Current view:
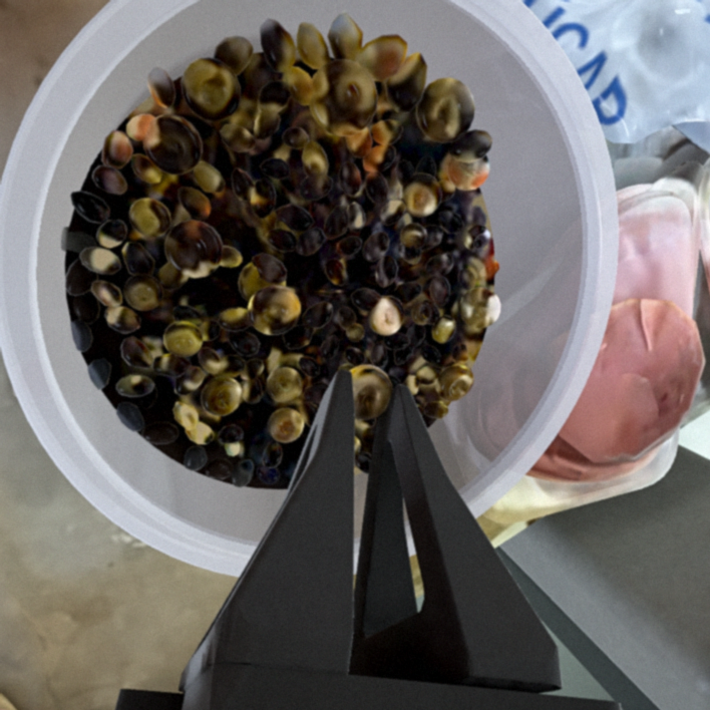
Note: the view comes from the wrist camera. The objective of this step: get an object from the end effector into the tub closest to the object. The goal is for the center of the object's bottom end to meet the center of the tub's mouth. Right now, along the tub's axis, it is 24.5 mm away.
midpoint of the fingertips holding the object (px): (366, 388)
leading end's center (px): (361, 388)
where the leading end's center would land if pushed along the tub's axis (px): (335, 363)
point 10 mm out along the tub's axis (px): (377, 313)
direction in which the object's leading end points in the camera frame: [-0.35, -0.36, 0.87]
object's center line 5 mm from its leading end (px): (367, 394)
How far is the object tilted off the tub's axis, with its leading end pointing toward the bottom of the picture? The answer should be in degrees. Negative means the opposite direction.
-3
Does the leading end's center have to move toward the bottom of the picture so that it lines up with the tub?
no
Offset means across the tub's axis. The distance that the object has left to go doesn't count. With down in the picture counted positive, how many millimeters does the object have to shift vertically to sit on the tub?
-17.1 mm
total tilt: 3 degrees
